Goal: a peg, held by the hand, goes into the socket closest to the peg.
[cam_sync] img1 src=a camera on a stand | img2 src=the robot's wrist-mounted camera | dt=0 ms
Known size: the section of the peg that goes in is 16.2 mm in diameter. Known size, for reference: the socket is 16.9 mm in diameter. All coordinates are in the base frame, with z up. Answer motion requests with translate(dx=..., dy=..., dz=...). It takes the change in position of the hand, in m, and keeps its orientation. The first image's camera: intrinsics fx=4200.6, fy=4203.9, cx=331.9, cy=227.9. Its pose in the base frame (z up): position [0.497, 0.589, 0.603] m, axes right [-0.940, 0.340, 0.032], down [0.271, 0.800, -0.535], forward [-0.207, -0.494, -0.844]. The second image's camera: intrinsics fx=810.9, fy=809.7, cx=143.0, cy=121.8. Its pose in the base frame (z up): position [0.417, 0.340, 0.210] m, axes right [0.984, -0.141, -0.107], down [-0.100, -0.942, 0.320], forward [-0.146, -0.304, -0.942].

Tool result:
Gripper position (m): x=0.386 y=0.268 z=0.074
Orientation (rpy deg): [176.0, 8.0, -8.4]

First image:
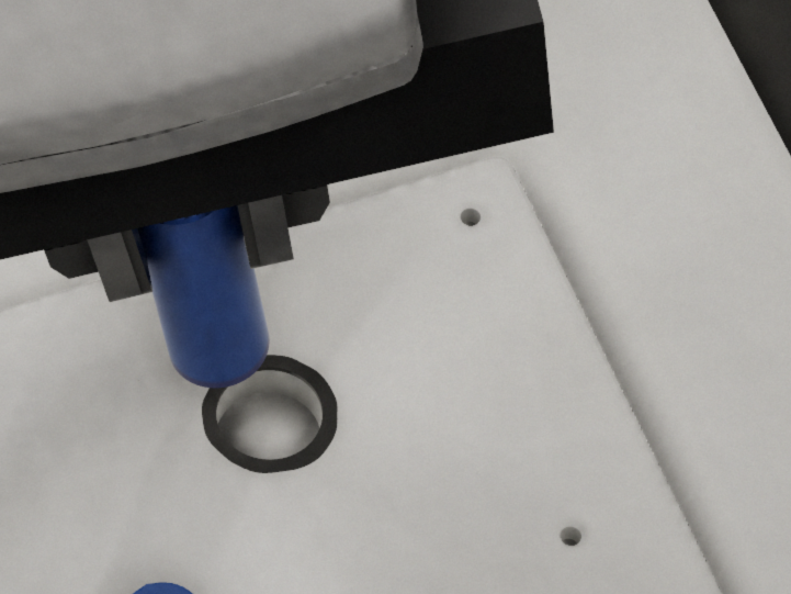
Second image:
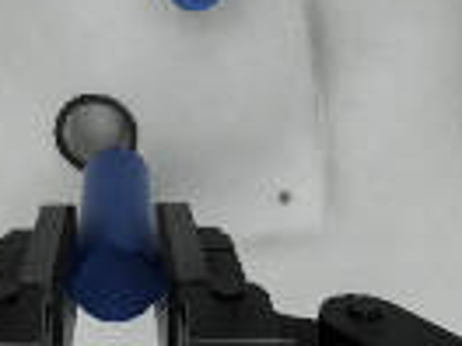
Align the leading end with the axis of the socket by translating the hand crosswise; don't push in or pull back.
translate(dx=-0.007, dy=0.006, dz=0.000)
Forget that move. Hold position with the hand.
translate(dx=0.000, dy=0.000, dz=0.000)
